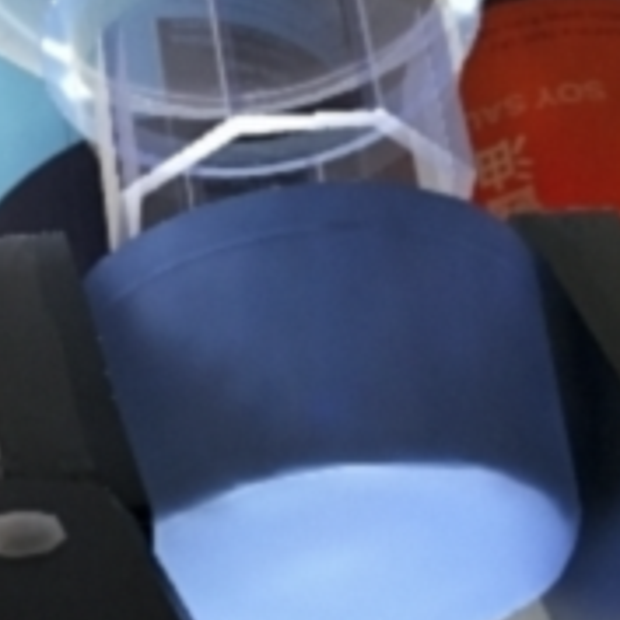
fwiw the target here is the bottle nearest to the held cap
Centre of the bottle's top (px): [291, 228]
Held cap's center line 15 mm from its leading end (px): [328, 523]
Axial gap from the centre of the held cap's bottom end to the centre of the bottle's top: 8 mm
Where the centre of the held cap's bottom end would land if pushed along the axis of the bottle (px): [279, 211]

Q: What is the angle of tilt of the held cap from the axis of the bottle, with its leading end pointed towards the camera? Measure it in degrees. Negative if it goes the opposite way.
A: 4.8
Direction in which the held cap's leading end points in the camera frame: [-0.05, -0.86, 0.51]

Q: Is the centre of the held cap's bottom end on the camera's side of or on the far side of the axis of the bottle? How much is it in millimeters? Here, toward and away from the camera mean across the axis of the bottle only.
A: Camera's side, 2 mm

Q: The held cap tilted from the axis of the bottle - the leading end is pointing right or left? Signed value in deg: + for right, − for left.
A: 0.5
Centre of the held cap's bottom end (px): [295, 312]
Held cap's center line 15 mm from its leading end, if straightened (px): [328, 512]
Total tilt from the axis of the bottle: 4.9°
